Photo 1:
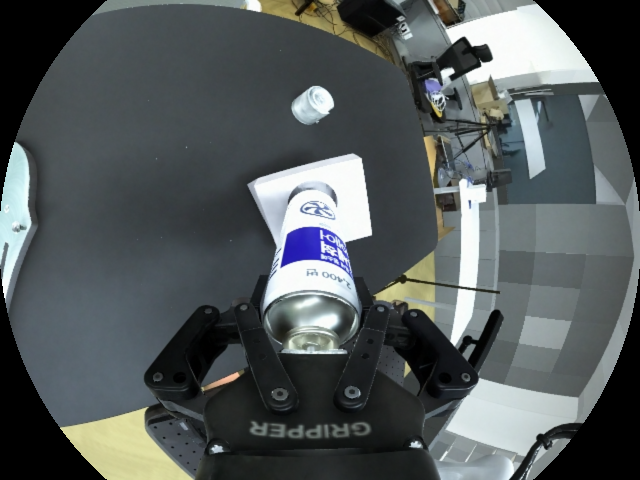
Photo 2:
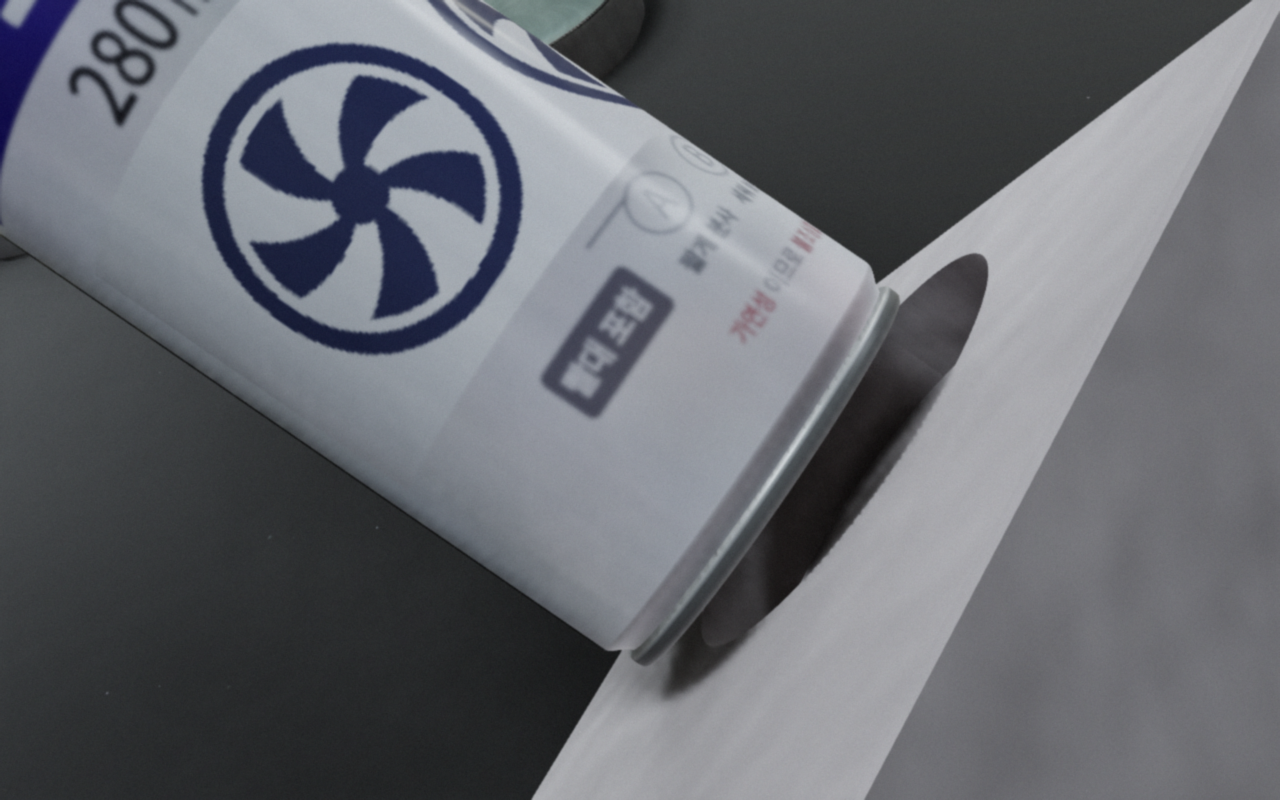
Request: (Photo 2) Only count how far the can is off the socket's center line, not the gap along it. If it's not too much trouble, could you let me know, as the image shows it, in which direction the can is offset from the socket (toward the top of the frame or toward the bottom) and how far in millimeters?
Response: Toward the bottom of the frame, 8.6 mm
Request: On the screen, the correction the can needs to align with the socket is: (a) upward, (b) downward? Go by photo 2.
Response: (a) upward
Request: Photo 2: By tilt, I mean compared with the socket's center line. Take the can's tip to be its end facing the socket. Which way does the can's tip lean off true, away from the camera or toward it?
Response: Toward
